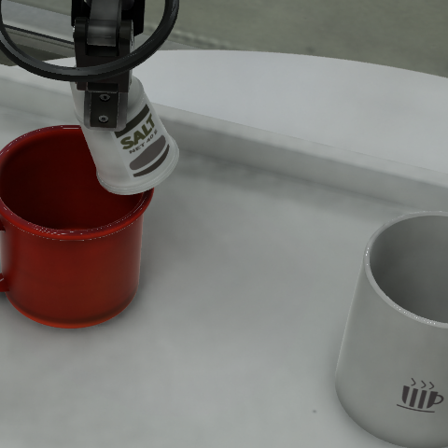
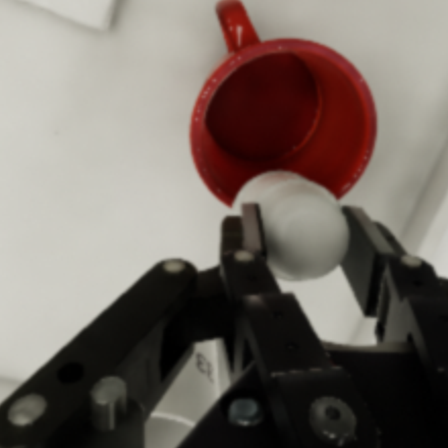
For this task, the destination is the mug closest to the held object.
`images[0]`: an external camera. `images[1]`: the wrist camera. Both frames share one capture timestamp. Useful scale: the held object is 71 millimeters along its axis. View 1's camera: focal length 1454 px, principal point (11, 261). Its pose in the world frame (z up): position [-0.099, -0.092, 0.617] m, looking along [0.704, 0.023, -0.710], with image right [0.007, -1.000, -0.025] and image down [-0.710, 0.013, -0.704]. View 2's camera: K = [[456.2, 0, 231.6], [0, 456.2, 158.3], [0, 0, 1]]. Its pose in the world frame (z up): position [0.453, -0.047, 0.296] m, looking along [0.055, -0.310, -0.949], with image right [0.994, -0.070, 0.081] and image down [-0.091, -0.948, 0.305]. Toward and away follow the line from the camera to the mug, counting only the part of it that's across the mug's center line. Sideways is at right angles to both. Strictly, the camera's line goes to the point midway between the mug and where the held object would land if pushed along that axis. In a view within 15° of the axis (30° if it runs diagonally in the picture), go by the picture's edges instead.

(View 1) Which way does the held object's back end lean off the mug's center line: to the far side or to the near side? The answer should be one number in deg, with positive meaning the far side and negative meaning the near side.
-2
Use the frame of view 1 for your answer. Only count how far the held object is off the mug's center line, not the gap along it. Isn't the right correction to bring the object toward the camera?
No
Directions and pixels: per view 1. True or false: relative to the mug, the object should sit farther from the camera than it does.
True
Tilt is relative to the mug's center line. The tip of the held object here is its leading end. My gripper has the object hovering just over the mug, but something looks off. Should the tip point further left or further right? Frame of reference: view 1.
Further left.
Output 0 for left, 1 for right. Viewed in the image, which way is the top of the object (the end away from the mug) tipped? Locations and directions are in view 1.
0
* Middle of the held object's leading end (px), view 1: (138, 163)
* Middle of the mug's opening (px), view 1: (71, 177)
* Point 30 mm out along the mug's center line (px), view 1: (71, 135)
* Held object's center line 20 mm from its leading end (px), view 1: (126, 137)
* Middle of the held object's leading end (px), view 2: (279, 219)
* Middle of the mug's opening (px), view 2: (286, 136)
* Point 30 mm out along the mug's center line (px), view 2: (299, 155)
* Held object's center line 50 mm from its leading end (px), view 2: (299, 230)
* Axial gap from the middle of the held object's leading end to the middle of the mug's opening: 15.7 mm
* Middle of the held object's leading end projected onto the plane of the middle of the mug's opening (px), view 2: (273, 205)
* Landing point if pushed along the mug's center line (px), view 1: (137, 185)
